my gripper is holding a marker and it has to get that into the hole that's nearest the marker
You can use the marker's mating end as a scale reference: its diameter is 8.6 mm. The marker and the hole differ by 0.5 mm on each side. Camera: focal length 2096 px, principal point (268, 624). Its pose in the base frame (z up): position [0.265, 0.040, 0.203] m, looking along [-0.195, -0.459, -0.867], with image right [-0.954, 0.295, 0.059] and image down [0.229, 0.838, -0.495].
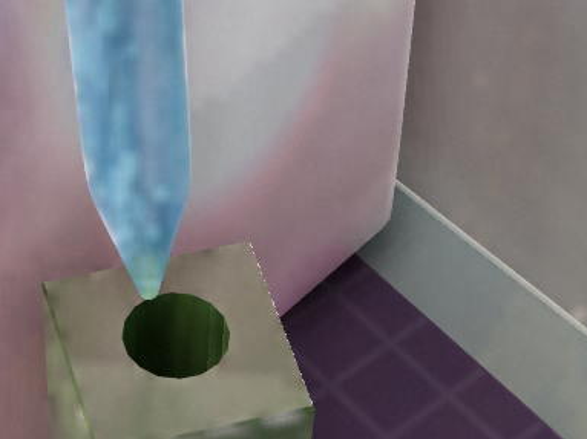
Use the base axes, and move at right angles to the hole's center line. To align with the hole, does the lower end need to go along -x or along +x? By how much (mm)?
-x, 2.2 mm
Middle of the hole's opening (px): (176, 335)
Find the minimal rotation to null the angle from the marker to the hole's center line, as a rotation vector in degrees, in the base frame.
[-2, -3, 0]
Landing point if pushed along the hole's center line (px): (148, 328)
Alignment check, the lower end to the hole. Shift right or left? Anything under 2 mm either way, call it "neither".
Right
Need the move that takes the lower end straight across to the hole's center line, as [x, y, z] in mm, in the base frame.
[-2.2, 1.4, 0.0]
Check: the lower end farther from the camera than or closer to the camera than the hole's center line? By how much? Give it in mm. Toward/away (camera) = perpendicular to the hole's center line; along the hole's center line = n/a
Farther, 0.7 mm
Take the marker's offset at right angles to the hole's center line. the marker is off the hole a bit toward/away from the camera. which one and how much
away, 0.7 mm
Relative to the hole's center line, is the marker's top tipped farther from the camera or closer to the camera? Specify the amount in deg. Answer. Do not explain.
Farther, 0.9 deg
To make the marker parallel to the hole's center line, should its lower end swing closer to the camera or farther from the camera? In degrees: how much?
Farther, 0.9 deg
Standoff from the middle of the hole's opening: 5.1 mm
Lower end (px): (148, 292)
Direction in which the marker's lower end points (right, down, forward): [0.01, 0.51, 0.86]
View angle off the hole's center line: 37.6 deg
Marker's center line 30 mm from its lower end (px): (127, 37)
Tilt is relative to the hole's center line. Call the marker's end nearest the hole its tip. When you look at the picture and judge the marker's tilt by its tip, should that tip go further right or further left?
The tip should go further left.
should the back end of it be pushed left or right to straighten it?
right
